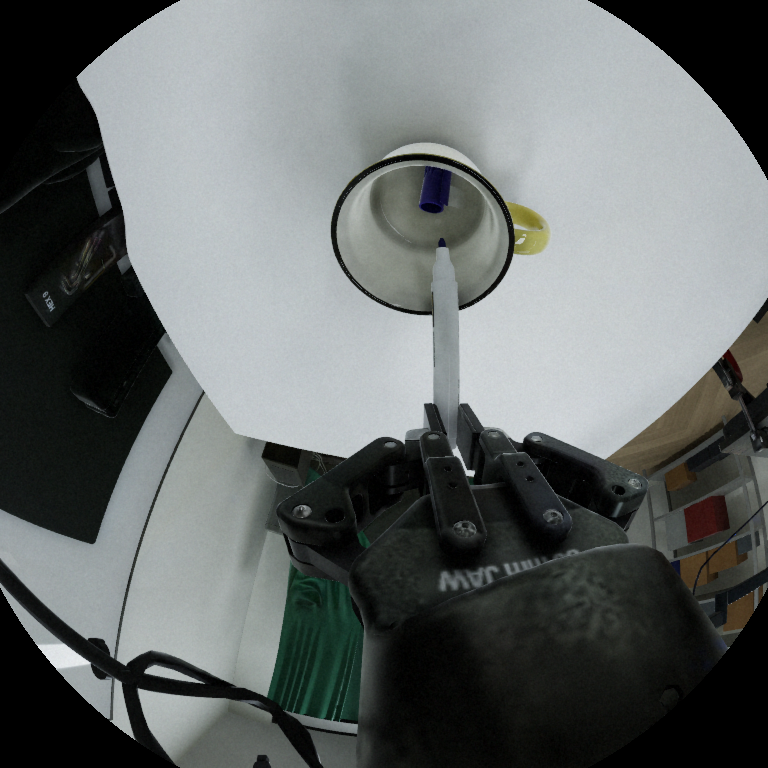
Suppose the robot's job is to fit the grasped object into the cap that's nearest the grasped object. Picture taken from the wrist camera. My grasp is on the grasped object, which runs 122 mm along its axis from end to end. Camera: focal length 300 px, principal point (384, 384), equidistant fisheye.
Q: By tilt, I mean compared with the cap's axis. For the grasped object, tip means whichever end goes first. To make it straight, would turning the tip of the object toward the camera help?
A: Yes
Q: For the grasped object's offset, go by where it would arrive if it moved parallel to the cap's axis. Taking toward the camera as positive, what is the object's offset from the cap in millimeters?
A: 5.5 mm
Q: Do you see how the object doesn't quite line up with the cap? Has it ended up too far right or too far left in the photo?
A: It's ended up too far right.
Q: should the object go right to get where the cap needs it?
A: no
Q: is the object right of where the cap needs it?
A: yes
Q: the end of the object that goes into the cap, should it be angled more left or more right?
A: right
